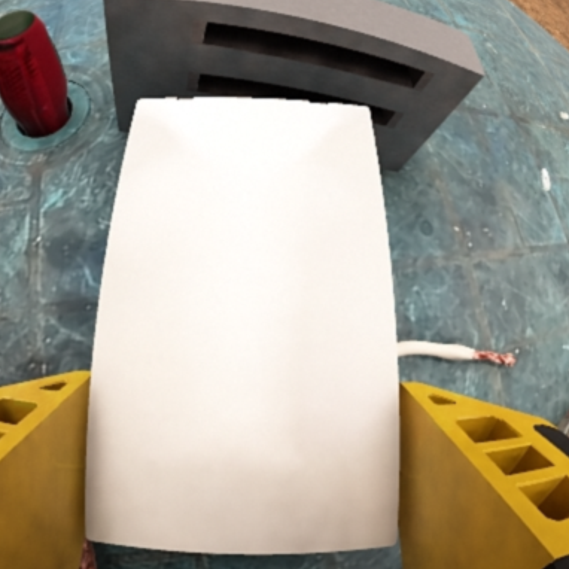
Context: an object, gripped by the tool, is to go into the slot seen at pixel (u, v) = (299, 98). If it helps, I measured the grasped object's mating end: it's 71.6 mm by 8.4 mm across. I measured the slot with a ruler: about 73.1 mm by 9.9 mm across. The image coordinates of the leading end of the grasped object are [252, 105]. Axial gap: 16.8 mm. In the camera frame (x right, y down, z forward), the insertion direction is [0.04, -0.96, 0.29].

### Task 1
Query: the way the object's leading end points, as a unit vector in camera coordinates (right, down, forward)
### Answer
[0.02, -0.95, 0.31]
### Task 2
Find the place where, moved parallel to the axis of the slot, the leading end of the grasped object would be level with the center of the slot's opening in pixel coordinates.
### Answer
[254, 69]
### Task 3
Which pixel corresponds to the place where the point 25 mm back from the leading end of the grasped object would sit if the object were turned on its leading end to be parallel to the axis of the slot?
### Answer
[248, 170]
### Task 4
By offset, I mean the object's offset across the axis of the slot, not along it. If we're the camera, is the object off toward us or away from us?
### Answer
toward us
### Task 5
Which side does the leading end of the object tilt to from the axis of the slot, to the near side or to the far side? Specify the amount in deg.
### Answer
1° to the far side
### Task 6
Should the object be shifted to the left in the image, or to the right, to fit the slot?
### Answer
It should be shifted to the right.
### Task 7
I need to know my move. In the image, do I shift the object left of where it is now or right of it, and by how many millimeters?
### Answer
Right of it, 15.4 mm
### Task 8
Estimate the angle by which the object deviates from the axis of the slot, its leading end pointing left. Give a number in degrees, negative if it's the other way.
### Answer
1
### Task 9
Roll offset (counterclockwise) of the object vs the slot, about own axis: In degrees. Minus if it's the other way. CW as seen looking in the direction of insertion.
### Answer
10
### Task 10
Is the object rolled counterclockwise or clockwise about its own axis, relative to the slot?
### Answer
counterclockwise
